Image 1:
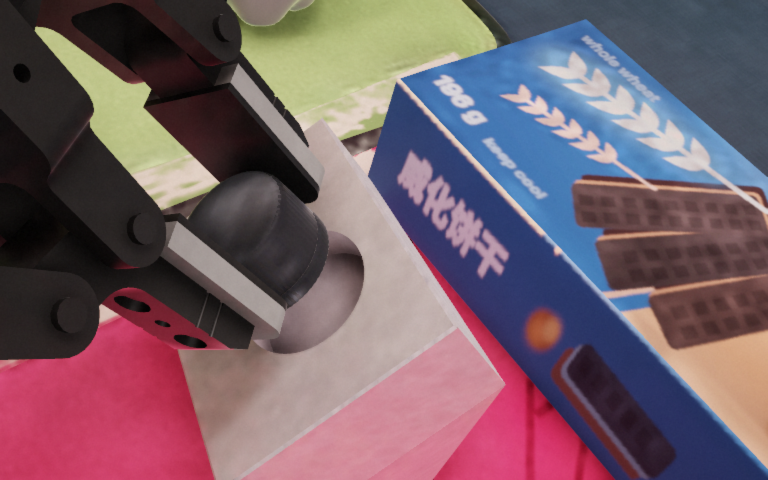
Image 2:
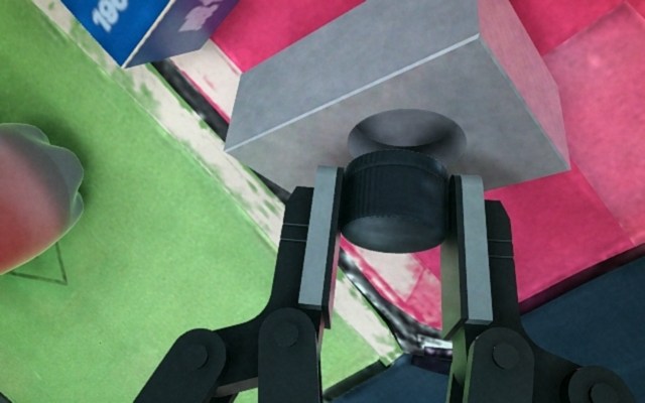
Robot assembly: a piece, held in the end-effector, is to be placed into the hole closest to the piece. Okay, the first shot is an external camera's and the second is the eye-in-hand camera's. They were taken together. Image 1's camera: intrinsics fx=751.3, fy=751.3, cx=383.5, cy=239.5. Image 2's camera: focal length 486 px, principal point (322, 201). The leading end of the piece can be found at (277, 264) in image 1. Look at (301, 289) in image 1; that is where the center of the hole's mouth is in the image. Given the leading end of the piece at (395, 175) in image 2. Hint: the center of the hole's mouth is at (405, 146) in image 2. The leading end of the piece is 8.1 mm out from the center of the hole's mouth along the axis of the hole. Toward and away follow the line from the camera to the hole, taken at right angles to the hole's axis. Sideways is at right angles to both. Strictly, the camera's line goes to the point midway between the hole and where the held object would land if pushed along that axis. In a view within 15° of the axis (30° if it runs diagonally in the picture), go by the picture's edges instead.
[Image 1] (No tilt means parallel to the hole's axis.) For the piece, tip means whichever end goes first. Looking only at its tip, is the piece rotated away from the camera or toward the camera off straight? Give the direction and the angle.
Toward the camera, 3°
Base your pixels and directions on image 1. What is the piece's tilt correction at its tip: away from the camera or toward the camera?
The tip needs 3° away from the camera.
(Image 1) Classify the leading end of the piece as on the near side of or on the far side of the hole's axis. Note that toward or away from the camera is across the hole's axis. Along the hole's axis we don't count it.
far side
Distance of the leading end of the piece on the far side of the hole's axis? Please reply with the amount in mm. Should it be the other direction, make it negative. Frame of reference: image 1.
3
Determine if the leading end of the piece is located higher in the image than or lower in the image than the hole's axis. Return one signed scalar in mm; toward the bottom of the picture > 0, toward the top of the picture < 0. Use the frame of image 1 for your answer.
0
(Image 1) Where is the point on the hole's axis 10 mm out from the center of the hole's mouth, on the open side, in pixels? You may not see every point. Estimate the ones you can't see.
(278, 268)
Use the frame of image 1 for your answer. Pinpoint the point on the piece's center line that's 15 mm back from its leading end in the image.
(236, 229)
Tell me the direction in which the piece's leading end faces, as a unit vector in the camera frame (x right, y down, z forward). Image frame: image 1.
[0.48, 0.51, 0.71]
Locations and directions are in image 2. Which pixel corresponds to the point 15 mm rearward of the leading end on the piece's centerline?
(393, 226)
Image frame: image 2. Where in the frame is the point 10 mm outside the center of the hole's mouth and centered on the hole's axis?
(405, 177)
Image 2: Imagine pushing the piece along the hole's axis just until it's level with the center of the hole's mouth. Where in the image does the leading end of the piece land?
(396, 150)
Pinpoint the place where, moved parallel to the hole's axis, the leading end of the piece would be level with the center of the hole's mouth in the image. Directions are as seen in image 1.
(296, 281)
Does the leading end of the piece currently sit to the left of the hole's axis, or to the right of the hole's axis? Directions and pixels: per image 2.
left
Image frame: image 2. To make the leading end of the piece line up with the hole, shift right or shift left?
right
